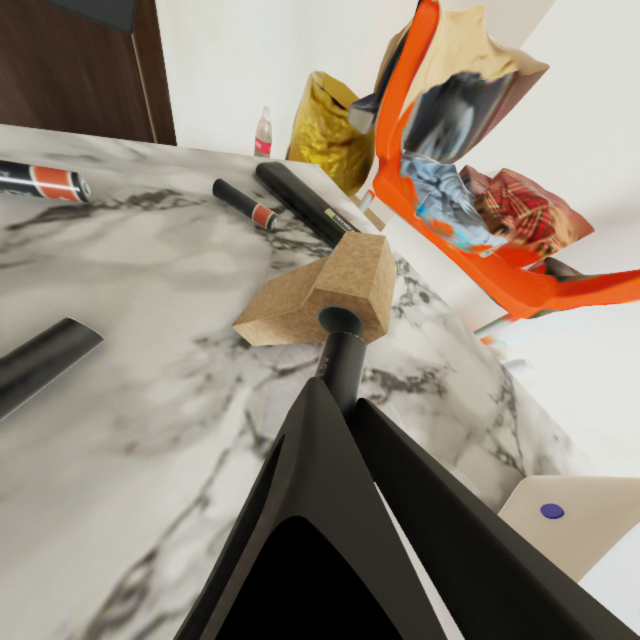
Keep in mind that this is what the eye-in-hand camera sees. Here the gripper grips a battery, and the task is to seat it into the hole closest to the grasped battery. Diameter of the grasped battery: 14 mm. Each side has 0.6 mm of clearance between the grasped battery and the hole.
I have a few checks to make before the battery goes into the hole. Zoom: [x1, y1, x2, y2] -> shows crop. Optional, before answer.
[300, 280, 420, 400]
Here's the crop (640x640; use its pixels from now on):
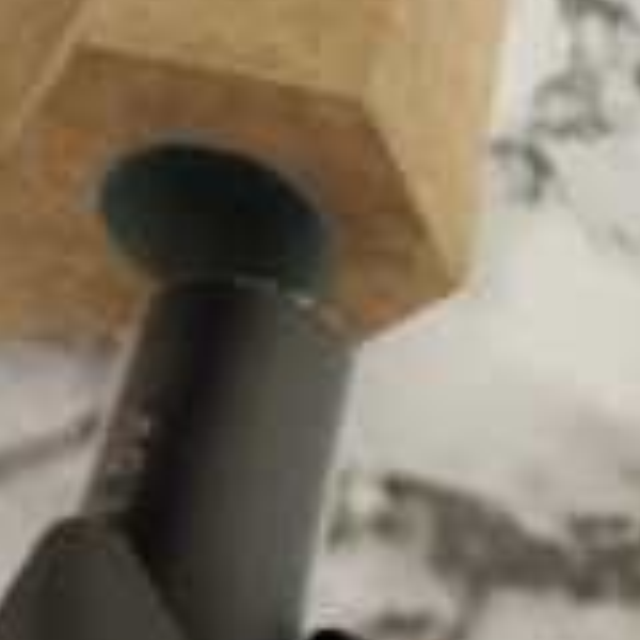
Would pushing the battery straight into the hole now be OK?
Not yet. Tilt the battery's rear end 8° toward the viewer, pivoting on its leading end. Shift the battery 4.5 mm to the left and 1.4 mm toward the viewer. Then slide it straight in.
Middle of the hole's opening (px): (209, 230)
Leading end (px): (250, 331)
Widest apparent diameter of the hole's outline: 236 px
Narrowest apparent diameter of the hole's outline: 148 px
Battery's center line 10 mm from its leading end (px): (209, 480)
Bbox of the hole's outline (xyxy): [99, 144, 327, 304]
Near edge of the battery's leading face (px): (272, 280)
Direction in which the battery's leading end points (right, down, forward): [0.31, -0.81, 0.50]
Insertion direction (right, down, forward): [0.33, -0.72, 0.61]
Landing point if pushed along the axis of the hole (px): (271, 264)
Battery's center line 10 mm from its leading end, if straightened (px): (207, 469)
